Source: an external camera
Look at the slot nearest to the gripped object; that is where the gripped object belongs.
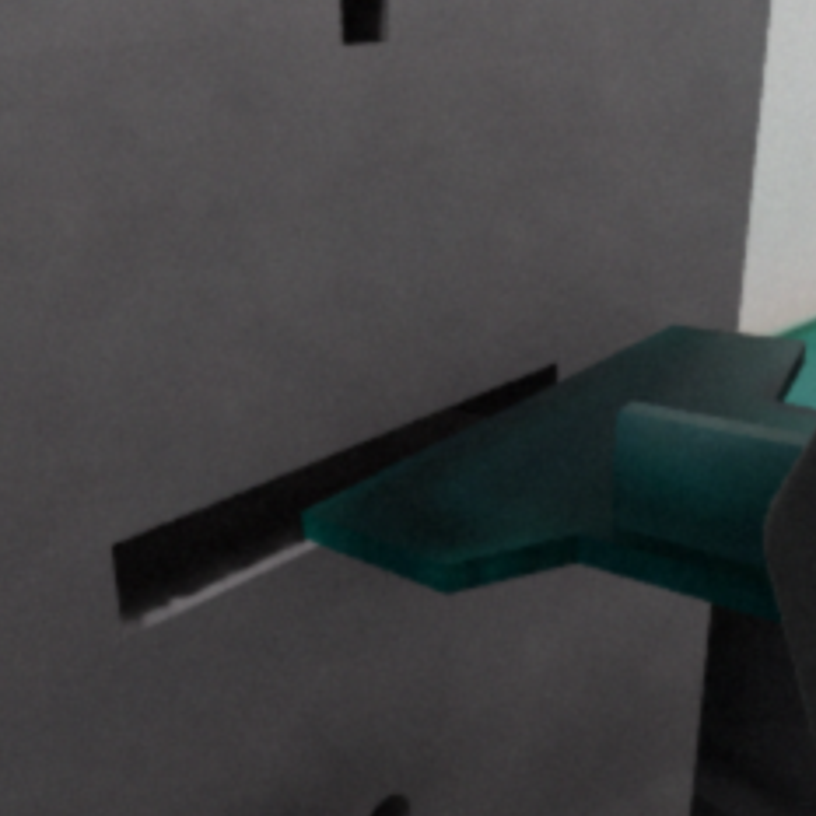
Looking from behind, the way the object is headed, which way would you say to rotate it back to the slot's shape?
Clockwise.
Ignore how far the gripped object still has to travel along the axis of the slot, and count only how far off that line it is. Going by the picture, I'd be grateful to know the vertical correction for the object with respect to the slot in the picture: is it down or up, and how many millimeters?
Down, 7.6 mm
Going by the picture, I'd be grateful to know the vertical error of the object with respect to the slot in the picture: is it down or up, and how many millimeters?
Up, 7.6 mm
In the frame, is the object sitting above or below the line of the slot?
Above
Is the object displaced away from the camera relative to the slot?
Yes
